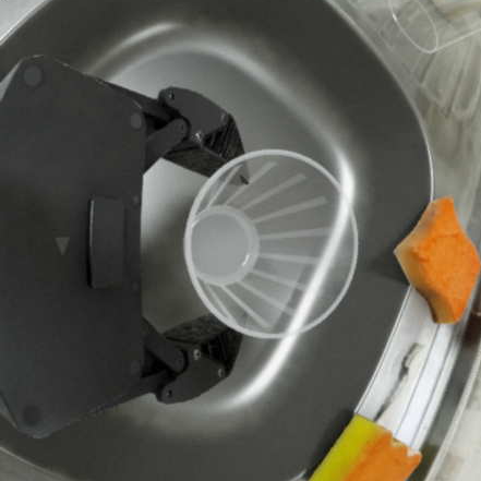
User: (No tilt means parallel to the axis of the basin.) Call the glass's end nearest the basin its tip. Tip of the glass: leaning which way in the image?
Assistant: Right

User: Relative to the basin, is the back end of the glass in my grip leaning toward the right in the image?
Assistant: No

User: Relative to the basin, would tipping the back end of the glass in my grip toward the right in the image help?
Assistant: Yes

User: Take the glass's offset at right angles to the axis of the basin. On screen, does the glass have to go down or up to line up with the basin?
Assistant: Up

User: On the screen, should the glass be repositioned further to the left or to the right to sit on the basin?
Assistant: It should be repositioned further to the left.

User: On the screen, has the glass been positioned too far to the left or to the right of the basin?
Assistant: It has been positioned too far to the right.
